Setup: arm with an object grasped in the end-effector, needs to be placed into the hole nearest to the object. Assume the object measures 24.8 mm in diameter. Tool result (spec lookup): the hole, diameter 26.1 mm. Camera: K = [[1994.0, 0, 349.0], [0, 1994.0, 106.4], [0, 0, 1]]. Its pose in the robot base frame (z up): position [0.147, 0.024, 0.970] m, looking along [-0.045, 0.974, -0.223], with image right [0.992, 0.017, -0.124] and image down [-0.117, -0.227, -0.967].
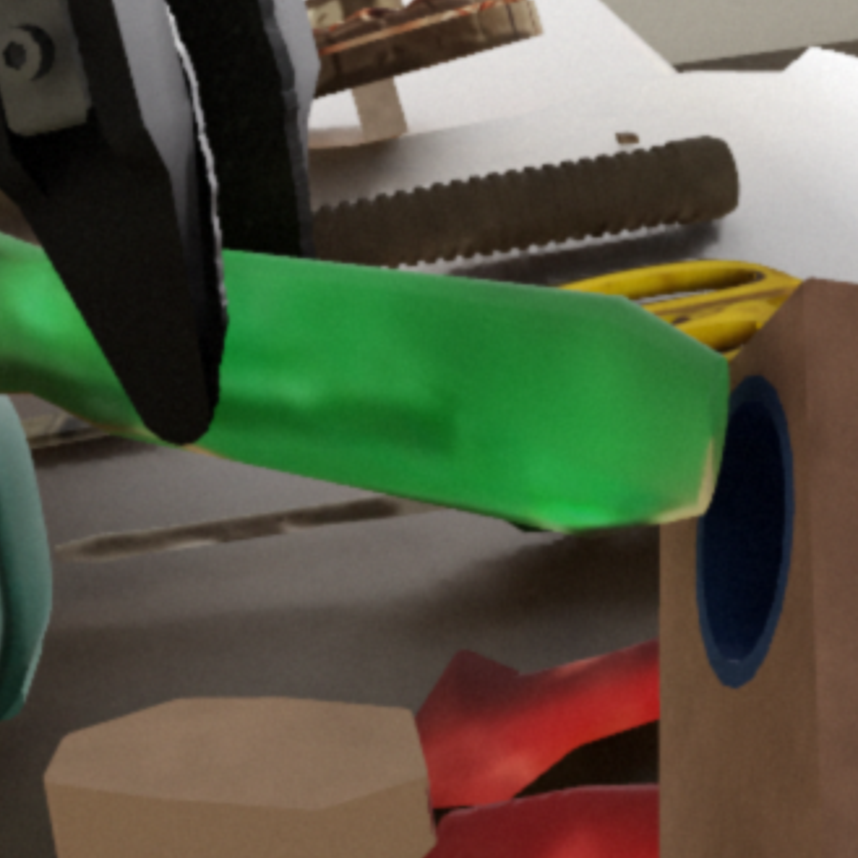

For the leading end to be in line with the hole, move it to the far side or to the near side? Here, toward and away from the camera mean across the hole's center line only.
far side
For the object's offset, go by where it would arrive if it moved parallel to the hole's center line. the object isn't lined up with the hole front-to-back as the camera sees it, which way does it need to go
back, away from the camera
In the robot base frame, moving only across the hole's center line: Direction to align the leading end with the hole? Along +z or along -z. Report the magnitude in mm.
9 mm -z
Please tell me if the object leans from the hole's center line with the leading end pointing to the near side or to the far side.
near side
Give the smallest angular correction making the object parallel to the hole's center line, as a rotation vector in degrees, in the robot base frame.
[6, 7, 24]
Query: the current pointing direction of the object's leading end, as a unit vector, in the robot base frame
[0.93, -0.35, -0.13]
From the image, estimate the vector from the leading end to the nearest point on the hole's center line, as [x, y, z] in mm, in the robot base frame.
[-2.4, -1.5, -8.8]
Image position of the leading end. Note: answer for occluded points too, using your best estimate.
(713, 434)
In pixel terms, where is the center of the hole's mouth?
(741, 528)
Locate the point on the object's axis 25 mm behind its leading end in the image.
(476, 397)
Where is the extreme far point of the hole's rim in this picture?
(703, 521)
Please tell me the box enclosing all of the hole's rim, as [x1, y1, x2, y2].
[702, 399, 785, 661]
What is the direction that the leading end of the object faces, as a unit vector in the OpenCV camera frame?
[0.93, 0.10, -0.35]
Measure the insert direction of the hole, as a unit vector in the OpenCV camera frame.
[0.99, 0.14, 0.09]
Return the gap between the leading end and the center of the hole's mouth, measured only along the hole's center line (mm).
4
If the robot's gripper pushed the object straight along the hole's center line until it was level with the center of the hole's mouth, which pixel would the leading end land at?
(755, 439)
